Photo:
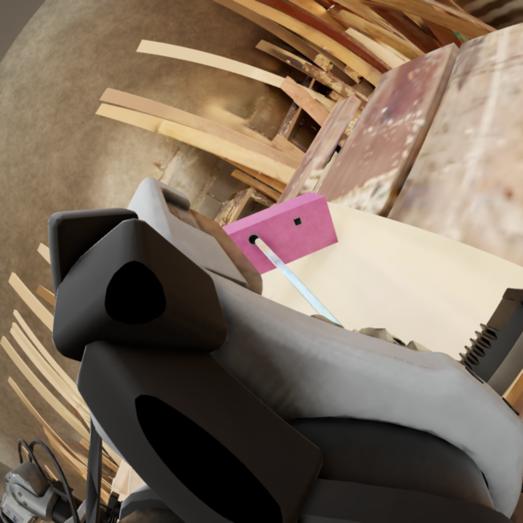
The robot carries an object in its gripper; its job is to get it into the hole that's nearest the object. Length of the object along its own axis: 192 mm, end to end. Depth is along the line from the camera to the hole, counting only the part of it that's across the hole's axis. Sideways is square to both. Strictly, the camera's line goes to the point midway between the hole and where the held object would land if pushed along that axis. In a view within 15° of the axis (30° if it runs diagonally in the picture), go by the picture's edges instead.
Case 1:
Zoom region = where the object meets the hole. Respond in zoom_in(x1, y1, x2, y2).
zoom_in(190, 200, 290, 300)
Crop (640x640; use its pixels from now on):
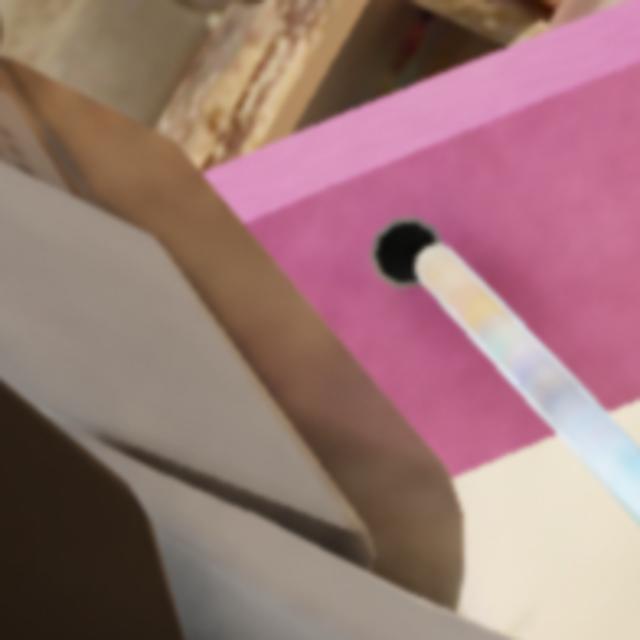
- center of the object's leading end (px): (431, 260)
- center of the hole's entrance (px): (407, 252)
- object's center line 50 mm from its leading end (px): (566, 405)
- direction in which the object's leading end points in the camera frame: [-0.34, -0.42, 0.84]
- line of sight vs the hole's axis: 16.4°
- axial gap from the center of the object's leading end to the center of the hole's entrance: 1 mm
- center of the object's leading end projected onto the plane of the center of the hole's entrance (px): (430, 258)
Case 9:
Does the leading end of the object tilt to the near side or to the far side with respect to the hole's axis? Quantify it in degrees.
near side, 11.4°
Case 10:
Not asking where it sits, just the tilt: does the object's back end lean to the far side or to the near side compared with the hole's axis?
far side
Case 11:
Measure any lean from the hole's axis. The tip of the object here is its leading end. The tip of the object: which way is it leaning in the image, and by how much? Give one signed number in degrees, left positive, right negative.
5.9°
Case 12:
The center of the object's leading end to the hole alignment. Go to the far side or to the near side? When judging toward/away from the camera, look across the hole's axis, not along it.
near side
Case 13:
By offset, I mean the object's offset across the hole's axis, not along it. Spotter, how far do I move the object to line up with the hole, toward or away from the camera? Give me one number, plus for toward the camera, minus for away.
+3 mm
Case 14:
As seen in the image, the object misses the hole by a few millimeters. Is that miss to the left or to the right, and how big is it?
To the right, 3 mm
